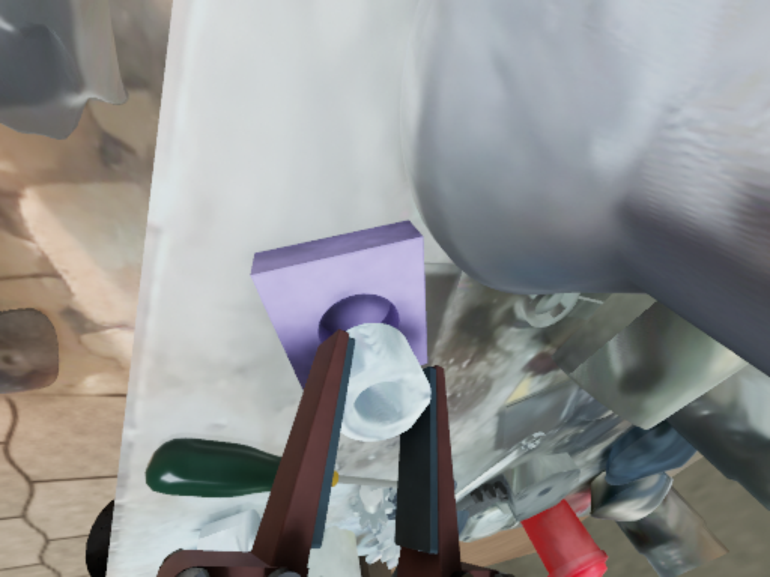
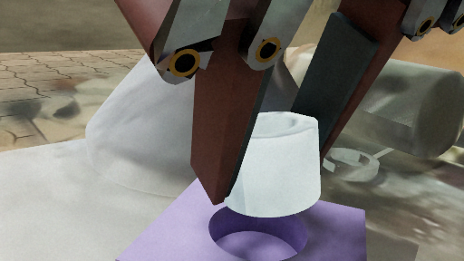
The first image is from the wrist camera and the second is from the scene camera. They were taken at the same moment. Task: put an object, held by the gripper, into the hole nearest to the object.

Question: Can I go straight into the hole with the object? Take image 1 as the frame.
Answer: Not yet. Swing the object's rear end 10.0° away from the viewer, pivoting on its leading end. Move the object 4 mm toward the viewer. Then push it straight in.
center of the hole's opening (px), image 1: x=360, y=327
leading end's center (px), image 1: x=369, y=359
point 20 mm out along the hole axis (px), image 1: x=368, y=357
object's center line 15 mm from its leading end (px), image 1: x=375, y=381
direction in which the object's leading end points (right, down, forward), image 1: [-0.23, -0.41, 0.88]
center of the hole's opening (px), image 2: x=257, y=227
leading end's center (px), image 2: x=270, y=191
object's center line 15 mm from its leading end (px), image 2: x=267, y=155
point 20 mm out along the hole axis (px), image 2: x=261, y=184
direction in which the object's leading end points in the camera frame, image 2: [0.11, 0.95, 0.28]
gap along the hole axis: 18 mm
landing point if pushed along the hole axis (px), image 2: x=266, y=229
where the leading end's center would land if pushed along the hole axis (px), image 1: x=361, y=332
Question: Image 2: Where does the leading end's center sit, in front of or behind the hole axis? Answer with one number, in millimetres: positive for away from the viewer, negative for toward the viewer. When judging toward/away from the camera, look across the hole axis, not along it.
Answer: 0
